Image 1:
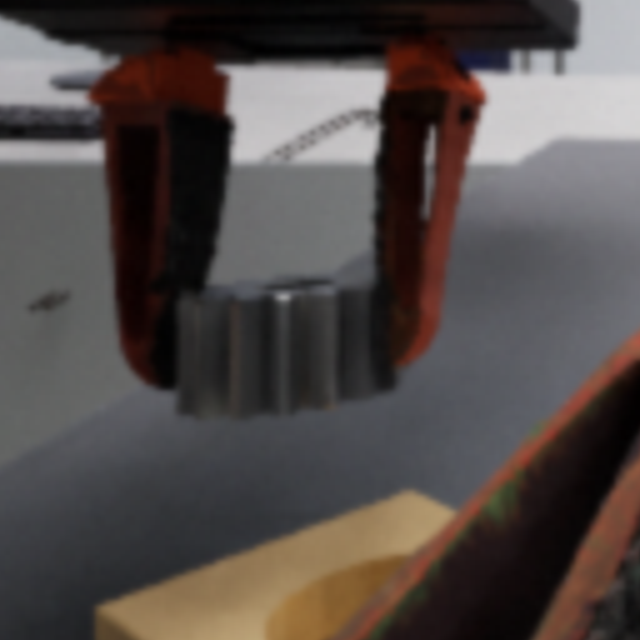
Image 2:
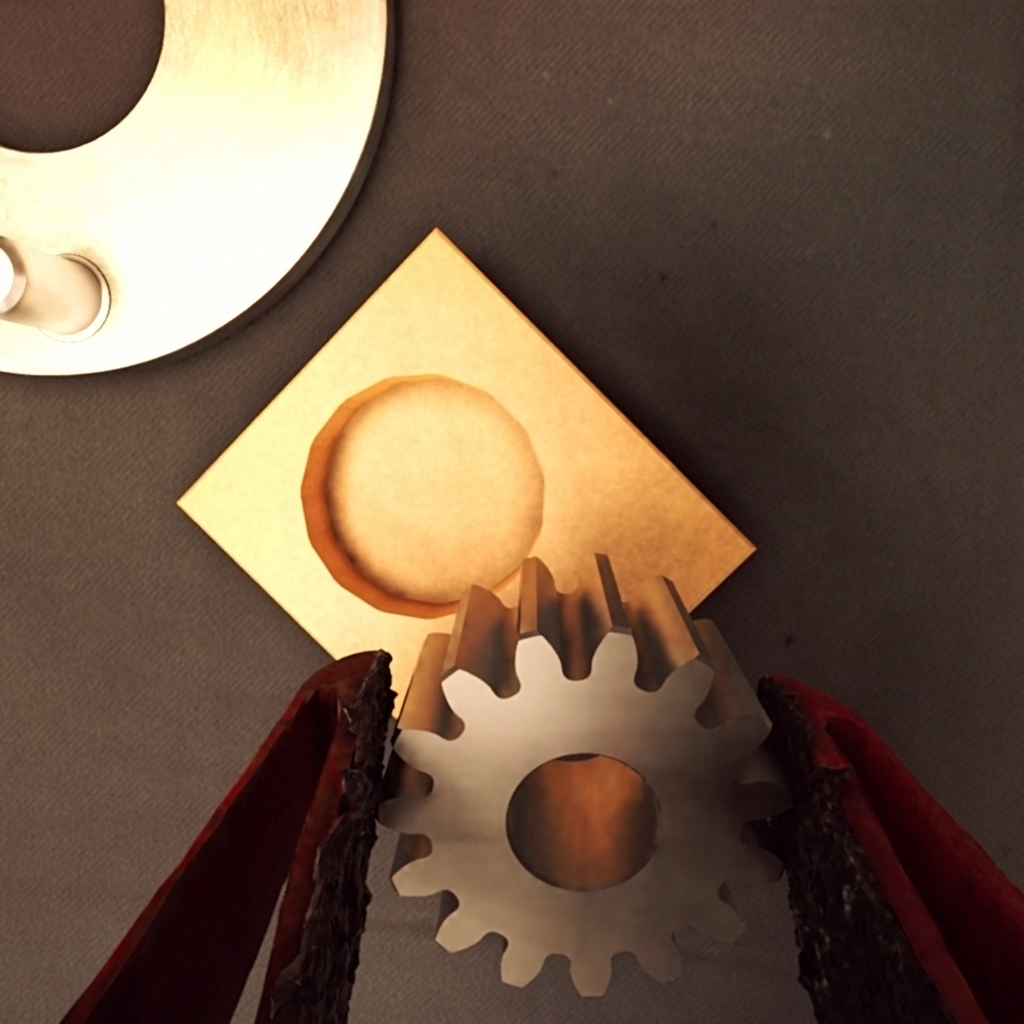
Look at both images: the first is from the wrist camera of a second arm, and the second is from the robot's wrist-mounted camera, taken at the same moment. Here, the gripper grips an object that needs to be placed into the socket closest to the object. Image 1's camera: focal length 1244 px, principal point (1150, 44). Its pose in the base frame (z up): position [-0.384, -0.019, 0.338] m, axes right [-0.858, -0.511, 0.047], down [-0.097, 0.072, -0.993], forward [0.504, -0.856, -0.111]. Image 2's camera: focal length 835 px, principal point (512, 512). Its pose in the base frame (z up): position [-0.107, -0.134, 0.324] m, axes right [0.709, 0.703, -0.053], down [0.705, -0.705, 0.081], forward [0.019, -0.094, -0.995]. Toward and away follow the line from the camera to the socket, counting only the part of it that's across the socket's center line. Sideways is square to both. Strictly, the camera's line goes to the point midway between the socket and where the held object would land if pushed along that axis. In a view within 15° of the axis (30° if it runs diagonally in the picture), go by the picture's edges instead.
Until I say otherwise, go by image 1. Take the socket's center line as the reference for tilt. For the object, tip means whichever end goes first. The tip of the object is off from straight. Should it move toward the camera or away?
away
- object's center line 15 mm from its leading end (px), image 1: (294, 330)
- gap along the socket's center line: 38 mm
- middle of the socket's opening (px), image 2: (421, 497)
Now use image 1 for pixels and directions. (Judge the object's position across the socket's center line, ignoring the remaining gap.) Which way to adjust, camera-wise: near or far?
Near.
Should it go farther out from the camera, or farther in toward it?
Farther in toward the camera, 32 mm.
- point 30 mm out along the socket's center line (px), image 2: (387, 511)
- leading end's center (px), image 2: (572, 707)
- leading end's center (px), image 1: (293, 396)
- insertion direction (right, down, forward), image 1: [-0.05, 0.99, 0.11]
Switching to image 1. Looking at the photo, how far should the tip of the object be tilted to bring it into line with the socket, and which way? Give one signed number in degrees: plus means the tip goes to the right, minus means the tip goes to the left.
2°
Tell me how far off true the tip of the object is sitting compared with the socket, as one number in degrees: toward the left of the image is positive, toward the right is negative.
2°
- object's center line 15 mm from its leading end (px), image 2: (578, 769)
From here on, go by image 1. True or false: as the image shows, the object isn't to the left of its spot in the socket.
False
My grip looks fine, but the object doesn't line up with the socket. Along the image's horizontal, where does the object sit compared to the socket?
To the left of it.
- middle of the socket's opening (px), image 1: (385, 603)
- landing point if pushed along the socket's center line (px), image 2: (568, 639)
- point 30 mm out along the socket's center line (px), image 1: (381, 471)
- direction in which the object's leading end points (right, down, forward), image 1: [0.02, 1.00, -0.03]
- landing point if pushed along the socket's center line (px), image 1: (298, 554)
